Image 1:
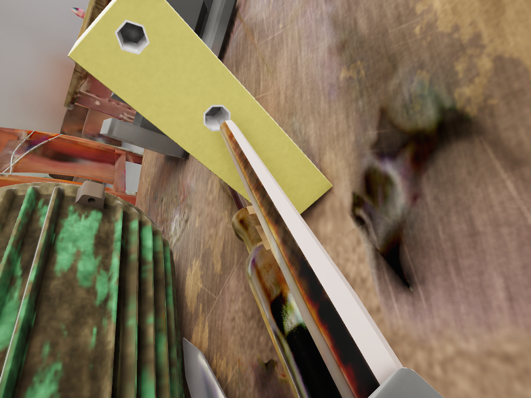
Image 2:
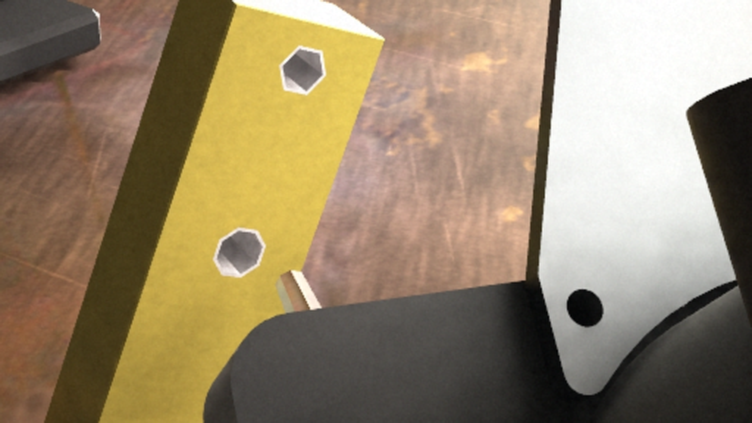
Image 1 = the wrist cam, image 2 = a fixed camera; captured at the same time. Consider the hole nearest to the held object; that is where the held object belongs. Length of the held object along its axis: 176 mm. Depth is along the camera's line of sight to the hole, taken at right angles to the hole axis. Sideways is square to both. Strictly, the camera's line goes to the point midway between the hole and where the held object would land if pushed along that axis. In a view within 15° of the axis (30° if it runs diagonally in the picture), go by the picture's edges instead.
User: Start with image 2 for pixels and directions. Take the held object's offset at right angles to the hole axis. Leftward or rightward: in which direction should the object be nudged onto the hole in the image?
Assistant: Leftward

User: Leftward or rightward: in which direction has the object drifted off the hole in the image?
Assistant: Rightward

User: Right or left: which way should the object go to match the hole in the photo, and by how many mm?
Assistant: Left, 3.3 mm

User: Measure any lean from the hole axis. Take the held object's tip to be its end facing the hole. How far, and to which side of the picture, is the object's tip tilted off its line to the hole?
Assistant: 13° to the right

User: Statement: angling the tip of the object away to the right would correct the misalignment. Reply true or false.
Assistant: false
